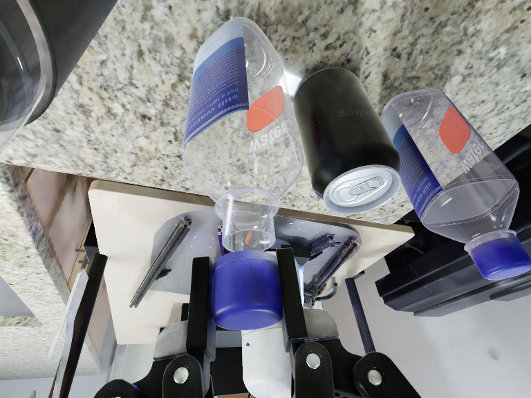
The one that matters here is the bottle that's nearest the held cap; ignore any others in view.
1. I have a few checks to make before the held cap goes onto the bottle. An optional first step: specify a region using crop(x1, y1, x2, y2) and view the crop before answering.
crop(180, 190, 330, 340)
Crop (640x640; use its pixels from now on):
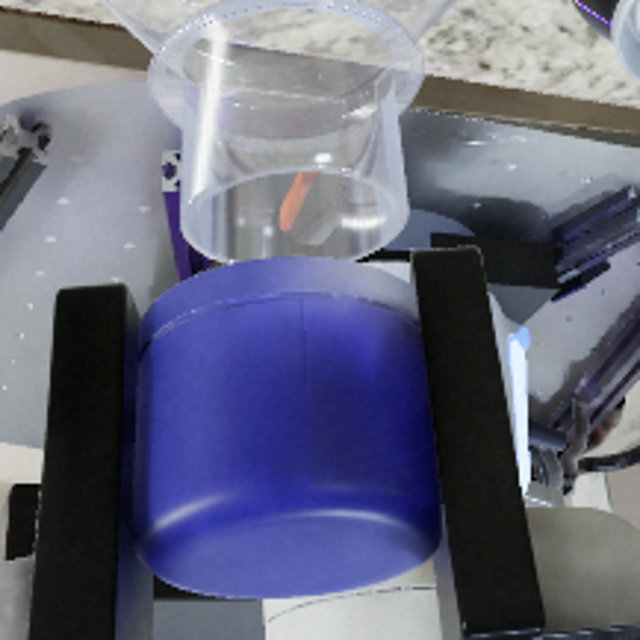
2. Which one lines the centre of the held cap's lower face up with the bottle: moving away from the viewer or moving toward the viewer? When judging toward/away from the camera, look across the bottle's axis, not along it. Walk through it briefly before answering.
Leading end at (286, 328), bottle at (295, 221)
Gap along the axis ≈ 11.8 mm
Pushed straight on, it lands at (282, 228)
Its miss has a component of 5.7 px away from the viewer
Scale that way ≈ 4.24 px/mm
Offset = 5.7 / 4.24 = 1.3 mm
Answer: toward
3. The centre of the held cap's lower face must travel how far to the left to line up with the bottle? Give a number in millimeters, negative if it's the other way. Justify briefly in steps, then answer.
Leading end at (286, 328), bottle at (295, 221)
Gap along the axis ≈ 11.8 mm
Pushed straight on, it lands at (282, 228)
Its miss has a component of 13.8 px to the left
Scale that way ≈ 9.01 px/mm
Offset = 13.8 / 9.01 = 1.5 mm
Answer: -1.5
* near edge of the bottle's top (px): (293, 162)
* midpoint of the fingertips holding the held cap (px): (285, 310)
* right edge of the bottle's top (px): (410, 214)
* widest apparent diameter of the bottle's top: 228 px
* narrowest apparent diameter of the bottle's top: 108 px
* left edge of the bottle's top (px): (179, 228)
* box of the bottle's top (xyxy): [180, 162, 408, 272]
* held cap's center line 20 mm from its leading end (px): (293, 523)
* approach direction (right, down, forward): [-0.08, -0.80, 0.60]
